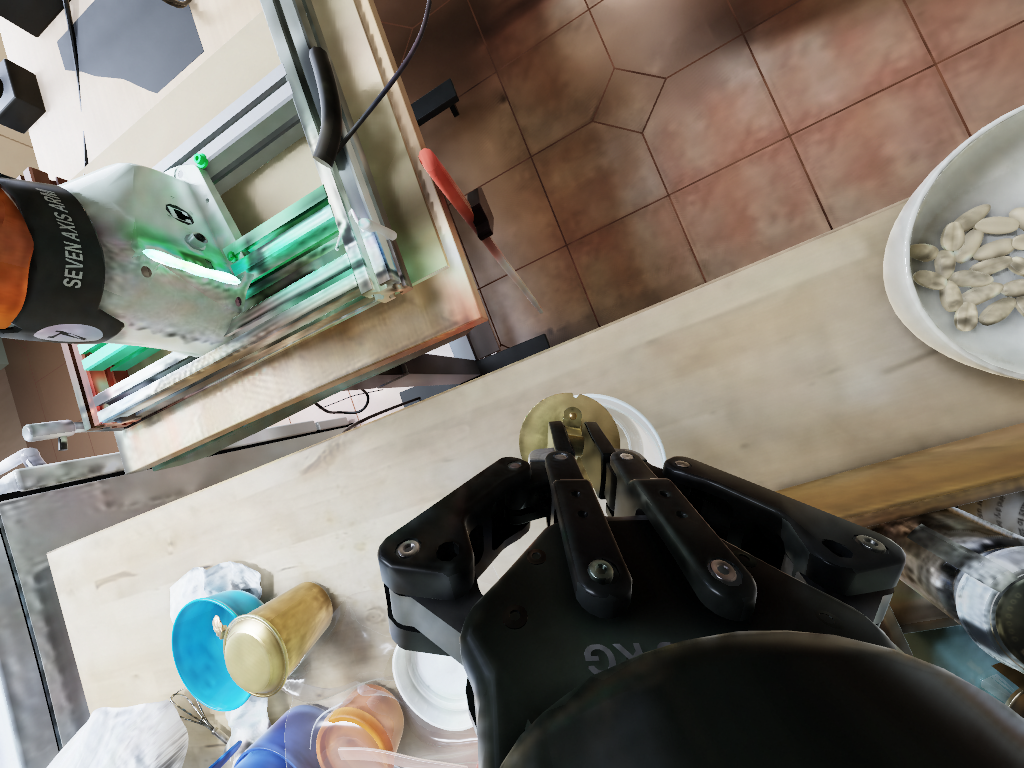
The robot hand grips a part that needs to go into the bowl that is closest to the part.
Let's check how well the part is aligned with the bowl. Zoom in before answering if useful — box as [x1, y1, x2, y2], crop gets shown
[420, 260, 780, 620]
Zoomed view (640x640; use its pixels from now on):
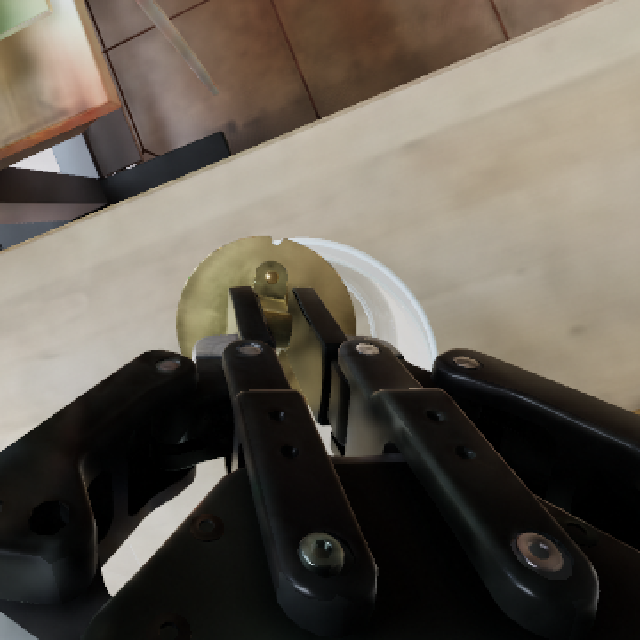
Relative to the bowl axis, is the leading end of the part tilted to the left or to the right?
Left
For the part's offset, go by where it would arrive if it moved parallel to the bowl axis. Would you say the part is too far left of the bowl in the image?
Yes
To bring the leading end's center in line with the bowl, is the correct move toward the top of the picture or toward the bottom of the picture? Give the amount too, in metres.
Down, 0.020 m
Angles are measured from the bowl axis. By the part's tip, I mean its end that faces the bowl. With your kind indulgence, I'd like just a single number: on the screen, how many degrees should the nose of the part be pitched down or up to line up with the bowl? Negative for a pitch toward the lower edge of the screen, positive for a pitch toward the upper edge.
+7°
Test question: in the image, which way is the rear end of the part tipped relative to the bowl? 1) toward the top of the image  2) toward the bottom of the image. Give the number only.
1
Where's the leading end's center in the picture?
(264, 323)
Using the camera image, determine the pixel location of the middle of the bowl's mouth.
(302, 377)
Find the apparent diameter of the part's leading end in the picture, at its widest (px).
181 px
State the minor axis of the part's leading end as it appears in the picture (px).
174 px
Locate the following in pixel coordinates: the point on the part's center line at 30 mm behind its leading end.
(271, 332)
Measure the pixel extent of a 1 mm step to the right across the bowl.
2.9
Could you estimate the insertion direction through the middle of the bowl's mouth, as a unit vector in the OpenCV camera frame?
[0.25, -0.03, 0.97]
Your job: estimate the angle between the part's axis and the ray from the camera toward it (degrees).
6 deg
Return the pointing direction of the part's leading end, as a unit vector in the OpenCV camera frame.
[0.10, 0.10, 0.99]
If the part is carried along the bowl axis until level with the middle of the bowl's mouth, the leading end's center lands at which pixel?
(266, 318)
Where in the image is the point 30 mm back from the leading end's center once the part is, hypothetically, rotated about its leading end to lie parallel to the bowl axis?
(255, 345)
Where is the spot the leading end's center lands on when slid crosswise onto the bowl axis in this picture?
(302, 386)
